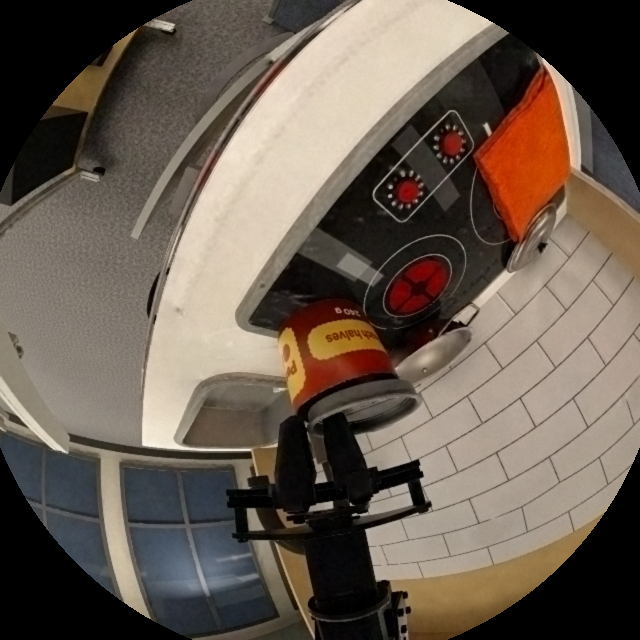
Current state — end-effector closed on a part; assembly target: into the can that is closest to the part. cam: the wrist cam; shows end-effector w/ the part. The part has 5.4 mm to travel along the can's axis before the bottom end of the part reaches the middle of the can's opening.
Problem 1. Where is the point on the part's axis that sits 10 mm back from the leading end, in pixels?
(366, 420)
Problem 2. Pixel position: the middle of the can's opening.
(349, 401)
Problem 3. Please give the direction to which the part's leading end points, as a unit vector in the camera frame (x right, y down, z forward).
[-0.16, -0.74, 0.65]
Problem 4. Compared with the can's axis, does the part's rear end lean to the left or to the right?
left
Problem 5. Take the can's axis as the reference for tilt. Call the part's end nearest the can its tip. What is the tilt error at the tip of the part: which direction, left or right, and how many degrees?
Right, 7°
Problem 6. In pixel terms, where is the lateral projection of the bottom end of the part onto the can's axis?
(352, 409)
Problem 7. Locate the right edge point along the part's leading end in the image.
(413, 388)
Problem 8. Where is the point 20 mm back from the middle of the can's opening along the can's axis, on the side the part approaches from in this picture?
(361, 432)
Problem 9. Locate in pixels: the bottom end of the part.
(362, 404)
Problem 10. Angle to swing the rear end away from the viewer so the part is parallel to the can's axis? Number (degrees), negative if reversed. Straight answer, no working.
+2
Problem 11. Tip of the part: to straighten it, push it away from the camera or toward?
Toward
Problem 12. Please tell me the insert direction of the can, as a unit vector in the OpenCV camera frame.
[-0.28, -0.73, 0.62]
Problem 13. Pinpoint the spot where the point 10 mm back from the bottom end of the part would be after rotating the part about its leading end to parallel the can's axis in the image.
(368, 419)
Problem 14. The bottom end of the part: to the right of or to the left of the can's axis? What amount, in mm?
6 mm right
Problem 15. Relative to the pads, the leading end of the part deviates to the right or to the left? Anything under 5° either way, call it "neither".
neither
